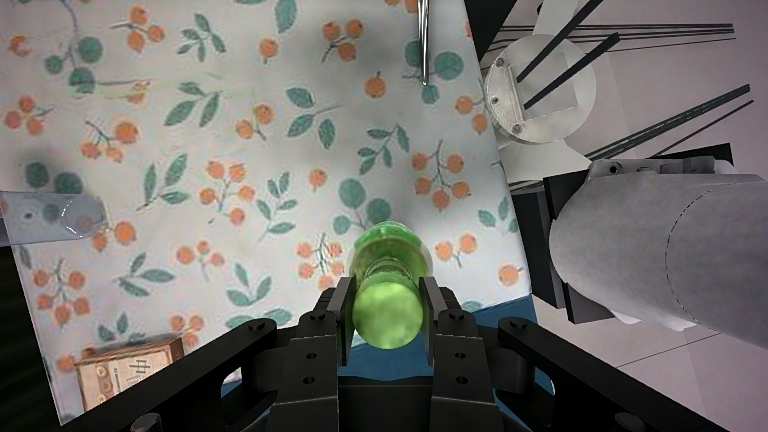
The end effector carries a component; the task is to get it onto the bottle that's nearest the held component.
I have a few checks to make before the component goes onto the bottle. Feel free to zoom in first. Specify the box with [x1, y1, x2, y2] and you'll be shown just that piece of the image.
[320, 240, 430, 350]
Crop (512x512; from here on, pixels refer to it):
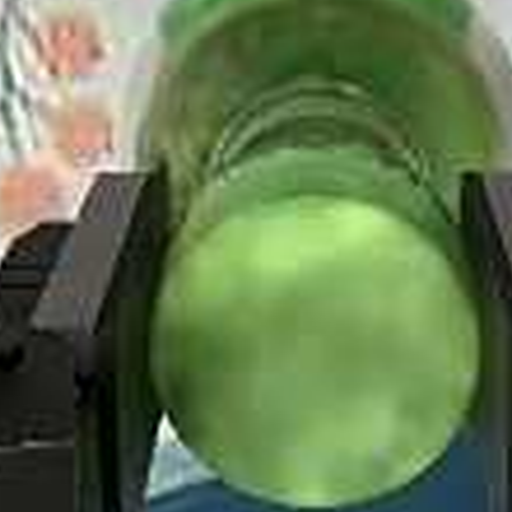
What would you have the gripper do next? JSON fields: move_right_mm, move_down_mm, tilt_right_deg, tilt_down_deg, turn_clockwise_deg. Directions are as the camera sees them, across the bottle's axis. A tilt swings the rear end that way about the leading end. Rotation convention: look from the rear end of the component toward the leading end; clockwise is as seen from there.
{"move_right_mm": -0.1, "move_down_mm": -0.2, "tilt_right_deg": 0, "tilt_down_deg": -7, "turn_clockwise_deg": 0}
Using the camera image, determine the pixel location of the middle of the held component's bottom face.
[316, 282]
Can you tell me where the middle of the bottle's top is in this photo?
[317, 225]
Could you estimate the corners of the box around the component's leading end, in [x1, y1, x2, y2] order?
[164, 135, 468, 426]
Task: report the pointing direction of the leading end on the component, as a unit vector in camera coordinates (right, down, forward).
[0.02, -0.13, 0.99]
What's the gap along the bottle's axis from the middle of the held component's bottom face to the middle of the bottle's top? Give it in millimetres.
Can't tell exactly from nearly end-on: probably 20 to 39 mm. A look from the side would settle it.
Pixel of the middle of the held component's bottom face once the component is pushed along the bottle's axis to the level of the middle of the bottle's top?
[318, 226]
